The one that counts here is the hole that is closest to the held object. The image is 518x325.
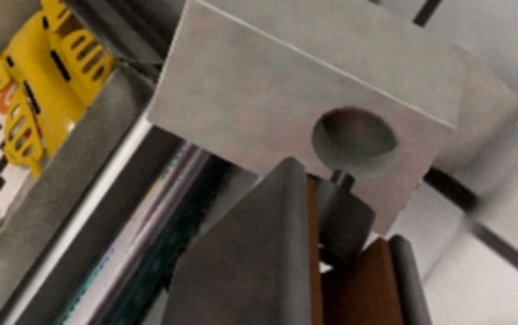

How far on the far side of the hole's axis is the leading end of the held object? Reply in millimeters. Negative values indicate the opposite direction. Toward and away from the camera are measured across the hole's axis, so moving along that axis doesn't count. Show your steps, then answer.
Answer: Leading end at [345, 175], hole at [354, 144]
Gap along the axis ≈ 18.5 mm
Pushed straight in, it lands at [367, 113]
Its miss has a component of 33.3 px towards the camera
Scale that way ≈ 4.14 px/mm
Offset = 33.3 / 4.14 = 8.0 mm
Answer: -8.0

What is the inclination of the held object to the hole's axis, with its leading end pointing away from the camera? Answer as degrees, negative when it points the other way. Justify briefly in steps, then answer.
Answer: If it were straight, the held object would be seen about 41° from end-on
It's seen about 75° from end-on
Its tail end leans 75 - 41 = 34° away from the camera, so its leading end points towards the camera
Answer: -34

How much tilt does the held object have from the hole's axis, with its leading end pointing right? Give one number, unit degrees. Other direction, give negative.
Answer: 7

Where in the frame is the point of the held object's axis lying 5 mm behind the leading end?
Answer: [331, 202]

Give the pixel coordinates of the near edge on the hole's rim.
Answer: [367, 110]

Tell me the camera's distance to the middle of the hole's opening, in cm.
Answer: 14.1 cm

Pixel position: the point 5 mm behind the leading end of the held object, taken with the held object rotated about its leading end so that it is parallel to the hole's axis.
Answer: [337, 195]

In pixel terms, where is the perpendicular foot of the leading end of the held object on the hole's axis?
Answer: [331, 208]

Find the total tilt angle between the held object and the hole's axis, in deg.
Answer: 34
